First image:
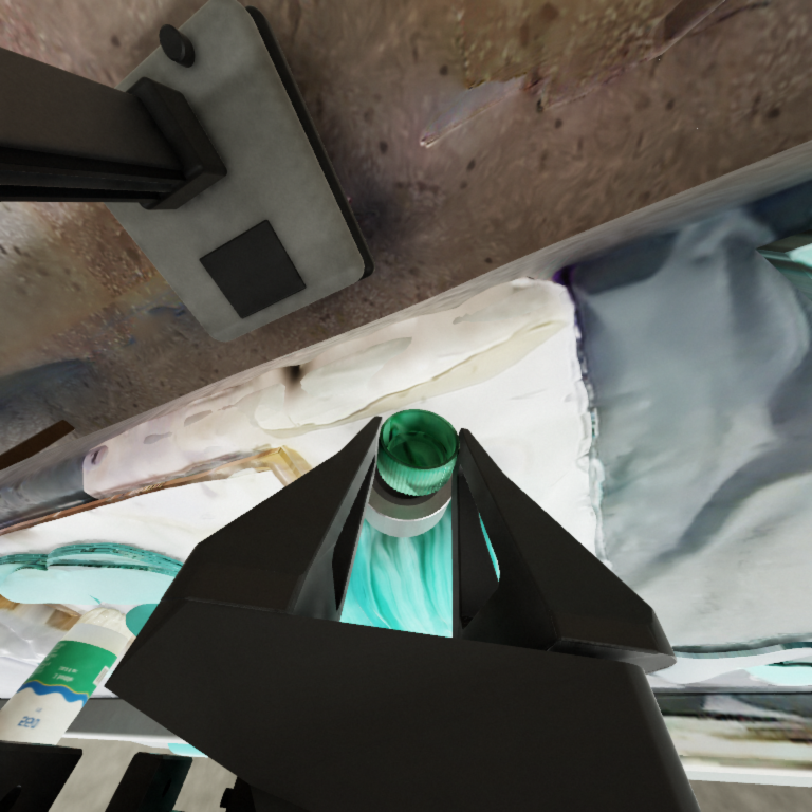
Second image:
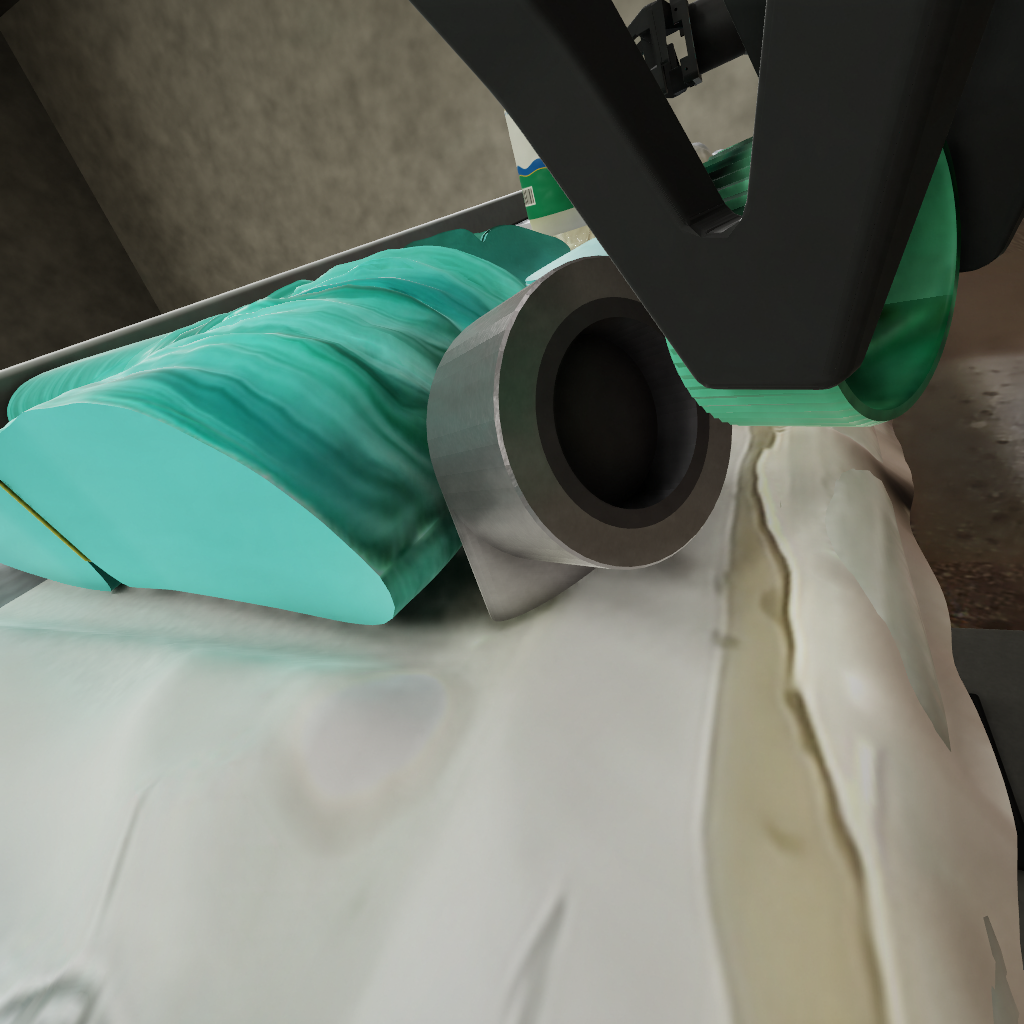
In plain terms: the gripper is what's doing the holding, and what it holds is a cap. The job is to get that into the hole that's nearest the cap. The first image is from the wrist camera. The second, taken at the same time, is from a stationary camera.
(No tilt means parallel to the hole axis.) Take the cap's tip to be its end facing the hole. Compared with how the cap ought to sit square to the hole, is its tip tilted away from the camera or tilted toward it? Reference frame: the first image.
Toward it
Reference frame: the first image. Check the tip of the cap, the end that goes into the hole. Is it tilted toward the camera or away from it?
Toward the camera
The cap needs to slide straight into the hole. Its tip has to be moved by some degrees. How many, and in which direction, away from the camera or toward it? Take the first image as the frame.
9 degrees, away from the camera.
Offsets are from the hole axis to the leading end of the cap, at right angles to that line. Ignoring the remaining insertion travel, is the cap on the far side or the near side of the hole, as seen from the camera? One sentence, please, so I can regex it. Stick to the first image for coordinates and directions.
It is on the near side.
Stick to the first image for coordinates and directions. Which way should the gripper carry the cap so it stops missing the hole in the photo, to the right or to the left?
It should carry it to the left.
